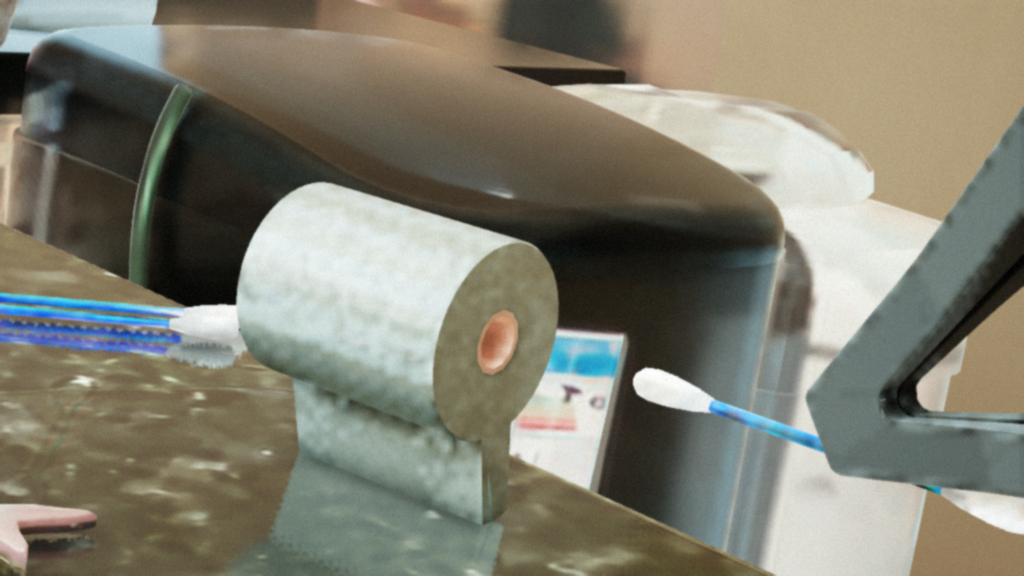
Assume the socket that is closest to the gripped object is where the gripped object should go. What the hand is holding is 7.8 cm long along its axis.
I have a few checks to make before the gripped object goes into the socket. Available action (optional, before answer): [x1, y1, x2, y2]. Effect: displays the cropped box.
[440, 90, 840, 490]
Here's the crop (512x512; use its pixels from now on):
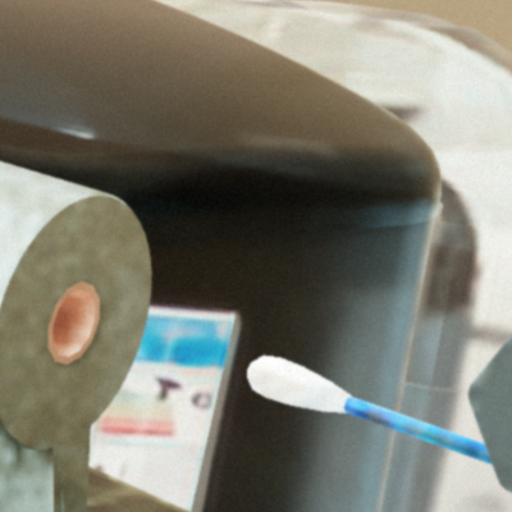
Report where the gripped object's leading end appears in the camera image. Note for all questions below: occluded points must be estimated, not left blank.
[251, 369]
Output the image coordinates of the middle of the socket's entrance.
[74, 323]
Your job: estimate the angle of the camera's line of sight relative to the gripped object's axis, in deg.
57°
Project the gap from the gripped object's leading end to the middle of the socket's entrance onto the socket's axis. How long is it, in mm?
30 mm
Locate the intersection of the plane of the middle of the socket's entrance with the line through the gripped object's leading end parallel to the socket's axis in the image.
[79, 312]
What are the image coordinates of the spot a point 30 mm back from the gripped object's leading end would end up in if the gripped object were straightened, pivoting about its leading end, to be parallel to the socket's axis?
[441, 433]
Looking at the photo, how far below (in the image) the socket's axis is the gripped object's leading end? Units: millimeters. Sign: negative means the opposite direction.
-2
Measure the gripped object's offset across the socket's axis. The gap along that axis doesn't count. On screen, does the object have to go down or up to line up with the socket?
Down
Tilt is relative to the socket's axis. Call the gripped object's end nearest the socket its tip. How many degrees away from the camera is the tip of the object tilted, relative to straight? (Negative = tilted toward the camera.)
4°
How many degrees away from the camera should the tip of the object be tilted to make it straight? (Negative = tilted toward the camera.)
-4°
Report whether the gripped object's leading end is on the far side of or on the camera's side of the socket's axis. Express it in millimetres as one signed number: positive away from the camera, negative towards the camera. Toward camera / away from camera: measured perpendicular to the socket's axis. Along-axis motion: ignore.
1
